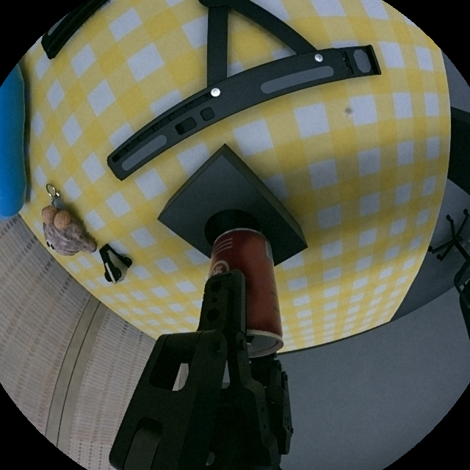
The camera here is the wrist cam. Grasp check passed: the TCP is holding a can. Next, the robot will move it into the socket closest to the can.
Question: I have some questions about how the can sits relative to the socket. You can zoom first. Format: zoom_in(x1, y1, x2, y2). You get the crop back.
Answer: zoom_in(200, 170, 320, 290)
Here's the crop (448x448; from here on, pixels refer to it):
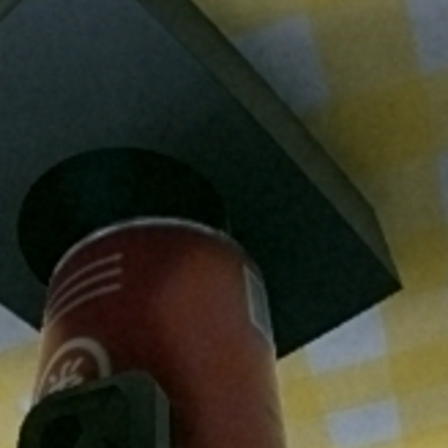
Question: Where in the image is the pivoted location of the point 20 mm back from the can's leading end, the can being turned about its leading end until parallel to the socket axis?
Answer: (156, 363)
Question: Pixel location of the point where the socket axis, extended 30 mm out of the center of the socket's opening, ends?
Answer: (117, 329)
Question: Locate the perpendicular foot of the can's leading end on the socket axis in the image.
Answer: (121, 272)
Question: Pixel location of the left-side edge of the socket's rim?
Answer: (17, 234)
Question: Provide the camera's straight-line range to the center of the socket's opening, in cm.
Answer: 17.0 cm
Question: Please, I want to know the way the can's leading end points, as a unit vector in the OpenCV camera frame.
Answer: [0.03, -0.64, 0.77]
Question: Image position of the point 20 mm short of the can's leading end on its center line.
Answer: (156, 363)
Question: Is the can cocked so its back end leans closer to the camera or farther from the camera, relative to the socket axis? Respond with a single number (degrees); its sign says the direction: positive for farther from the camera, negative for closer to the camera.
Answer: 0
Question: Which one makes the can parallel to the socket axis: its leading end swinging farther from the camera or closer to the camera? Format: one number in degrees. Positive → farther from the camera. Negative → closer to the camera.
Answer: 0
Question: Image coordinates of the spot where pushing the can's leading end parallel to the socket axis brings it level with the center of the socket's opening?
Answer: (157, 264)
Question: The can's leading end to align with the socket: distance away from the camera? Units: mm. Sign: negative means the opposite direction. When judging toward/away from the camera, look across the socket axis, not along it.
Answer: -7.7
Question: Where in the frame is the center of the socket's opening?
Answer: (123, 238)
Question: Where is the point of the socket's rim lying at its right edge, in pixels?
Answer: (230, 242)
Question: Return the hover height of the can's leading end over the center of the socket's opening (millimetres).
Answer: 12.4 mm
